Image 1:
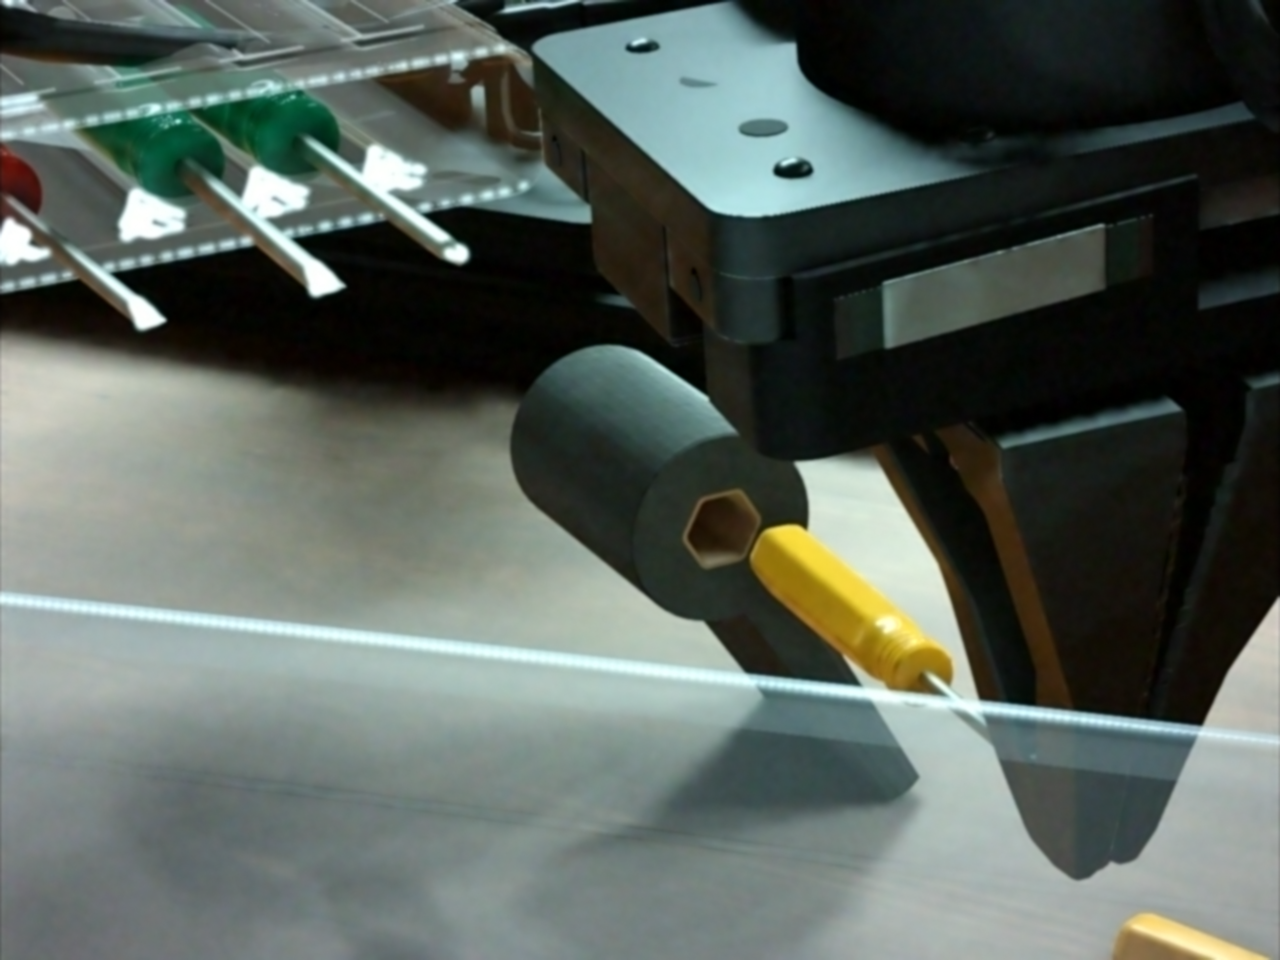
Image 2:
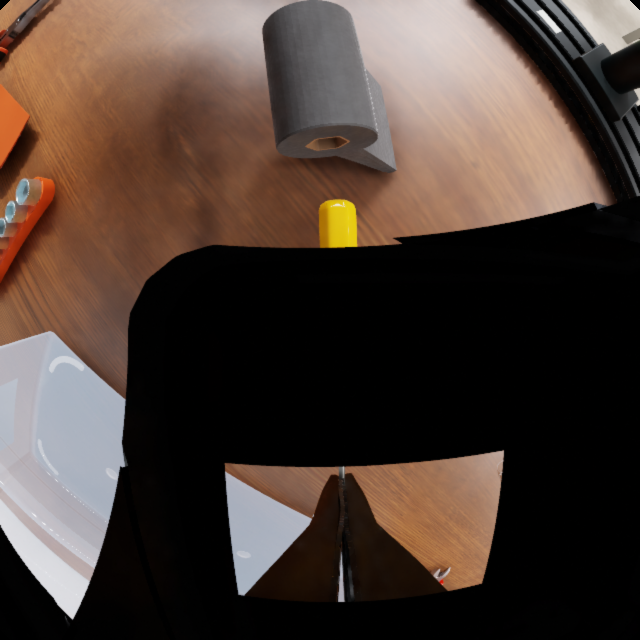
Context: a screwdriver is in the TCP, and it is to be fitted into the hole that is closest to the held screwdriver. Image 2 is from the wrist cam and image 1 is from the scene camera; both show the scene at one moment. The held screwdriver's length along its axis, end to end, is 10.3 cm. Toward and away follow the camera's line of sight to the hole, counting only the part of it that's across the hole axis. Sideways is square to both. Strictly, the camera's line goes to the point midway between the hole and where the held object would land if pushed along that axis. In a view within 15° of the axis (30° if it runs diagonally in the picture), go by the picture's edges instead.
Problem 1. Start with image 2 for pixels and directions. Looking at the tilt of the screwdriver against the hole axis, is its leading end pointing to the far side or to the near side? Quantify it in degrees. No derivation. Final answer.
Far side, 3°
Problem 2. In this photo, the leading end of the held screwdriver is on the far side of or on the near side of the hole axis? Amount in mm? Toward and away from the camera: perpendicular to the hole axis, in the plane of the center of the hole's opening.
Near side, 2.6 mm
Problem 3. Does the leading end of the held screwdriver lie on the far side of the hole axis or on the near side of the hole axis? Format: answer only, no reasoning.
Near side
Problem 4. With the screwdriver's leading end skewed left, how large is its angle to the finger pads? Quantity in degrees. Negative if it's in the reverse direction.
0
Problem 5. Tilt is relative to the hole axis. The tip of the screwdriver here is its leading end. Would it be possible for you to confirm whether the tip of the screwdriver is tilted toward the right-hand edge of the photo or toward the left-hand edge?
It is tilted toward the right-hand edge.
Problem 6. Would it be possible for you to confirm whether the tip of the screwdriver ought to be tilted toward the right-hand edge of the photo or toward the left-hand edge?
It ought to be tilted toward the left-hand edge.
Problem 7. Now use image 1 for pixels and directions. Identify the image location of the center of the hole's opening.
(722, 529)
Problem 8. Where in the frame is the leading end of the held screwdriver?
(777, 552)
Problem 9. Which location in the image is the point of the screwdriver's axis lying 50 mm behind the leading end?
(917, 670)
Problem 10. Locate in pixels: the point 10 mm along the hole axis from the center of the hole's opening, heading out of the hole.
(753, 552)
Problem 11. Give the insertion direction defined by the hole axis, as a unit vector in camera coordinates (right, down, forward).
[-0.42, -0.32, 0.85]
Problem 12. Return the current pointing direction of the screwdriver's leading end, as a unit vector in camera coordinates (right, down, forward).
[-0.33, -0.29, 0.90]
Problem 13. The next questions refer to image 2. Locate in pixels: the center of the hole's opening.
(327, 143)
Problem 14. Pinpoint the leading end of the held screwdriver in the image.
(337, 200)
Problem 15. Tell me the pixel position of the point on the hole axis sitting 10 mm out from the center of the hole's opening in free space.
(332, 176)
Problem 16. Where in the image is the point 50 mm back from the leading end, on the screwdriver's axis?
(341, 377)
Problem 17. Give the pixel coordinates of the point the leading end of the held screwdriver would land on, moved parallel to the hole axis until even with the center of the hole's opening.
(328, 140)
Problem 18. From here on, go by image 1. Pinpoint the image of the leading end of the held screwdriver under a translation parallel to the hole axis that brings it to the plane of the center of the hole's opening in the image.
(722, 512)
